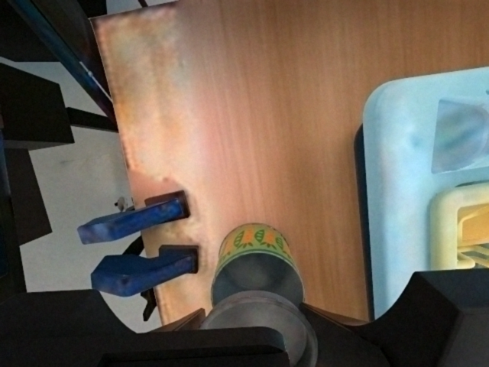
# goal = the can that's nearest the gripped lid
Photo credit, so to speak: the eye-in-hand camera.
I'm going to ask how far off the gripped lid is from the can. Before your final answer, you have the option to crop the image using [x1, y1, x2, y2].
[170, 197, 340, 367]
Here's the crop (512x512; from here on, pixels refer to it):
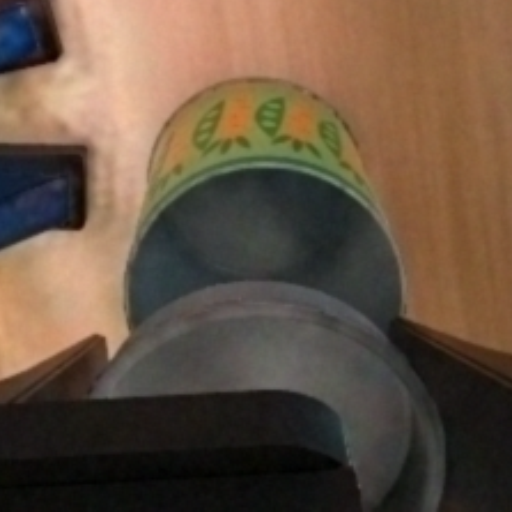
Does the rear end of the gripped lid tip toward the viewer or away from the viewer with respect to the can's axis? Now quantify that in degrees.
3° away
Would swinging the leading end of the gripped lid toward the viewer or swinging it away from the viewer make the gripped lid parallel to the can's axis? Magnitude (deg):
3° away
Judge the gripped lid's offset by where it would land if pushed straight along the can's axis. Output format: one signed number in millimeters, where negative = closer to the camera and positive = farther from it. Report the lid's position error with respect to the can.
7.1
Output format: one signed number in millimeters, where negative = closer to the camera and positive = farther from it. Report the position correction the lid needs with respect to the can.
-7.1
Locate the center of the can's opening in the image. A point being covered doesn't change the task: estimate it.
(264, 296)
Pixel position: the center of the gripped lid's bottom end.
(255, 421)
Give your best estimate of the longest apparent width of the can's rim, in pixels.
273
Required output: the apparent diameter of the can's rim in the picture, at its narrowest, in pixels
247
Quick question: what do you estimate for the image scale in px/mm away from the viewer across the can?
4.1
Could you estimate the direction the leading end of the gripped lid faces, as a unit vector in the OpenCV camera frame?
[-0.01, -0.19, 0.98]
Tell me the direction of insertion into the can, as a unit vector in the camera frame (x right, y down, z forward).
[0.01, -0.14, 0.99]
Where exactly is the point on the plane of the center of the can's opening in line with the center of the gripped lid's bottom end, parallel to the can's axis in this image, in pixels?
(251, 326)
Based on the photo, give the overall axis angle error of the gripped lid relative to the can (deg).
3
